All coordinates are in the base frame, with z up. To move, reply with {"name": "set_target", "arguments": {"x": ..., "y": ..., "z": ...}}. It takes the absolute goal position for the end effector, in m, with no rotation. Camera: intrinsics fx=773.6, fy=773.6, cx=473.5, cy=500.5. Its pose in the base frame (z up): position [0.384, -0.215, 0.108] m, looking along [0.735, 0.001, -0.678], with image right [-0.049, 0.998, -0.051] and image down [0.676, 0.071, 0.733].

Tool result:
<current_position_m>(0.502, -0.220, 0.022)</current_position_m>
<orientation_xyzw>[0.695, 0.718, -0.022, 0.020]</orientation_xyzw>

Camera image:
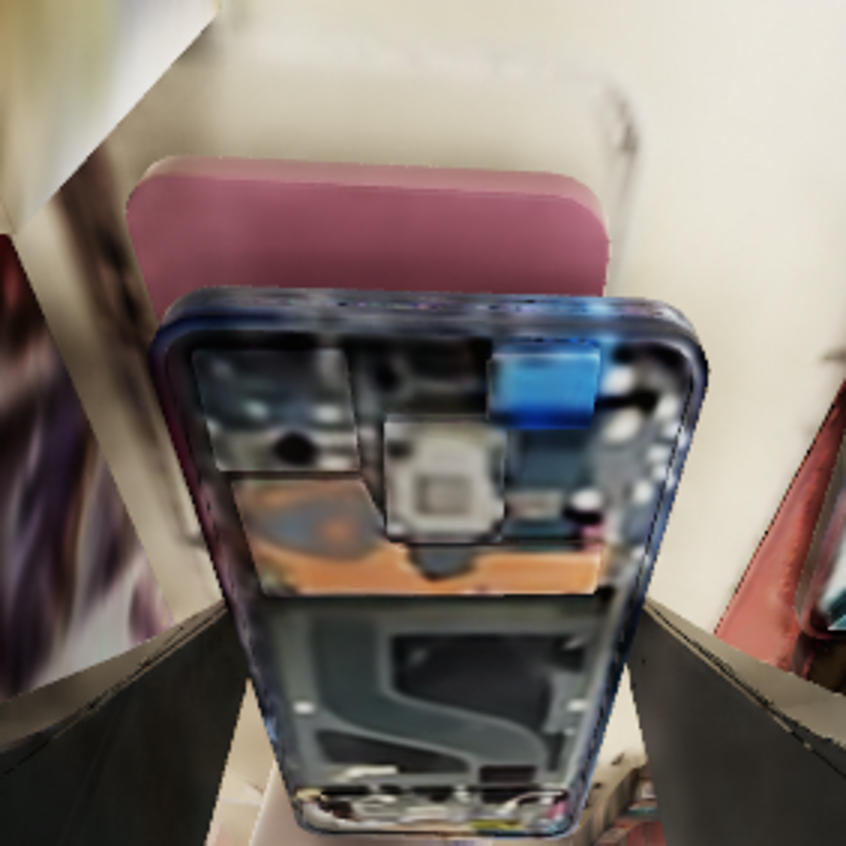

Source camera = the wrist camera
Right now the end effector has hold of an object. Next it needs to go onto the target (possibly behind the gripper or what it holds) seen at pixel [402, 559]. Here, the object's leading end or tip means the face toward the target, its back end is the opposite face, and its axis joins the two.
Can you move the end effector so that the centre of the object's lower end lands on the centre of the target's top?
{"name": "set_target", "arguments": {"x": 0.494, "y": -0.229, "z": 0.007}}
